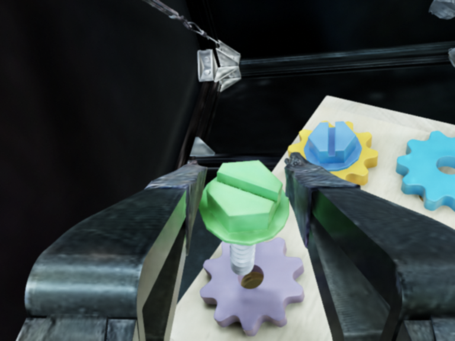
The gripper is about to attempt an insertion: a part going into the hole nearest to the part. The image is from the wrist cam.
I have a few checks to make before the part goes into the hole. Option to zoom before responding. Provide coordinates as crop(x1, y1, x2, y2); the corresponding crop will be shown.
crop(160, 201, 300, 341)
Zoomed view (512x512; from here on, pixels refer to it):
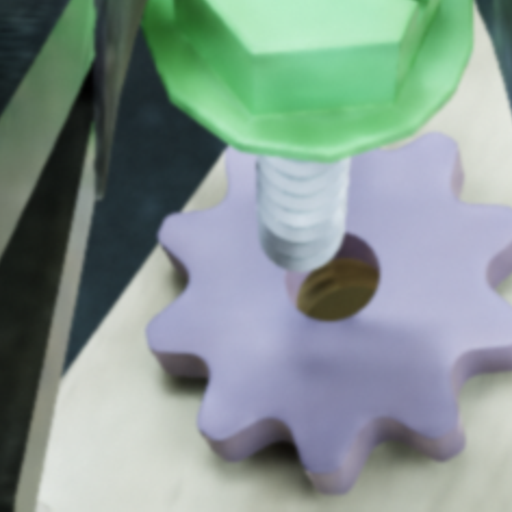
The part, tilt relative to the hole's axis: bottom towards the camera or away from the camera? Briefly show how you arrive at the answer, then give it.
Bottom at [300, 234]
30 mm back along its center line: [305, 110]
If it were straight, that would be at [248, 109]
The difference has a component of 19.0 px towards the camera
At about 7.46 px/mm, that's 19.0 / 7.46 = 2.5 mm
Its top leans asin(2.5 / 30) = 5° that way, so its bottom points away from the camera
Answer: away
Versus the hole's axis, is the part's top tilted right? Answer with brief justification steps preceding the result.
Bottom at [300, 234]
30 mm back along its center line: [305, 110]
If it were straight, that would be at [248, 109]
The difference has a component of 51.6 px right
At about 8.92 px/mm, that's 51.6 / 8.92 = 5.8 mm
Its top leans asin(5.8 / 30) = 11° that way, so its bottom points left
Answer: yes
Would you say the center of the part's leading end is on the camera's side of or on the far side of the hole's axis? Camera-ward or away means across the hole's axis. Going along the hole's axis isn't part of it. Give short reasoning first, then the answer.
Bottom at [300, 234], hole at [332, 275]
Gap along the axis ≈ 19.9 mm
Pushed straight in, it lands at [328, 302]
Its miss has a component of 23.8 px towards the camera
Scale that way ≈ 6.67 px/mm
Offset = 23.8 / 6.67 = 3.6 mm
Answer: camera's side
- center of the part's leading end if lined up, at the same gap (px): [304, 205]
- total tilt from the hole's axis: 12°
